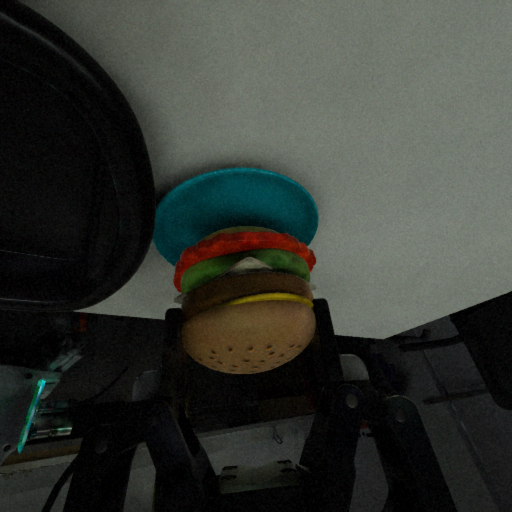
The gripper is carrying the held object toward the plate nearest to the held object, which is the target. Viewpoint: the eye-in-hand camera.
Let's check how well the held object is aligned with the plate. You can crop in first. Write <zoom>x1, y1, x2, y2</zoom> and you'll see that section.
<zoom>70, 150, 380, 460</zoom>
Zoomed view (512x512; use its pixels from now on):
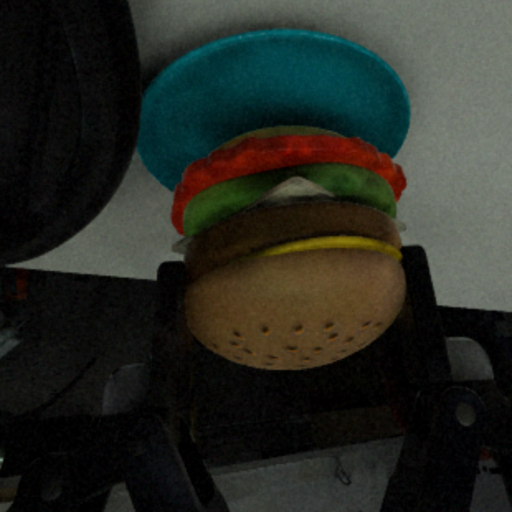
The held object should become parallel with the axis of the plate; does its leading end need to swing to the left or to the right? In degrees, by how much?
left, 1°
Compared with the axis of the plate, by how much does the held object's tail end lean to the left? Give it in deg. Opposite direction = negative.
1
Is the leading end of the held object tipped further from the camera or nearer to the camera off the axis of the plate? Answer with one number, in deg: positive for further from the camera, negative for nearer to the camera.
-5
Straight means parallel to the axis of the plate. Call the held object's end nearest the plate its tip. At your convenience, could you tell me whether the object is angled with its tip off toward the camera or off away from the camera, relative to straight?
Toward
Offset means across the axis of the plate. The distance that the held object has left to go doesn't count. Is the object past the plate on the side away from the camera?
Yes
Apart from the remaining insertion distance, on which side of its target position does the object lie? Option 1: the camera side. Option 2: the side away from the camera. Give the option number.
2
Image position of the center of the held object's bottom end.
(278, 173)
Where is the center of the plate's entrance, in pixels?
(277, 145)
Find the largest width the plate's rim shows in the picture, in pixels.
264 px
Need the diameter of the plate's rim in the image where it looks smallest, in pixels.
171 px
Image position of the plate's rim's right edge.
(402, 129)
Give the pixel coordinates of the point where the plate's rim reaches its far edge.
(285, 210)
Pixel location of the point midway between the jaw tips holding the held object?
(292, 242)
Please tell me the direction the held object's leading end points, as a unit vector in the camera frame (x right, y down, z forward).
[-0.13, -0.86, 0.50]
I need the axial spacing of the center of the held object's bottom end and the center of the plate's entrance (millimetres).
8.1 mm
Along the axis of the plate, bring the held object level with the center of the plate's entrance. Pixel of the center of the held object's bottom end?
(276, 156)
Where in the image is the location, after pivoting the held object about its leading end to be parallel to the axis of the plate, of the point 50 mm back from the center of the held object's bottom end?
(296, 306)
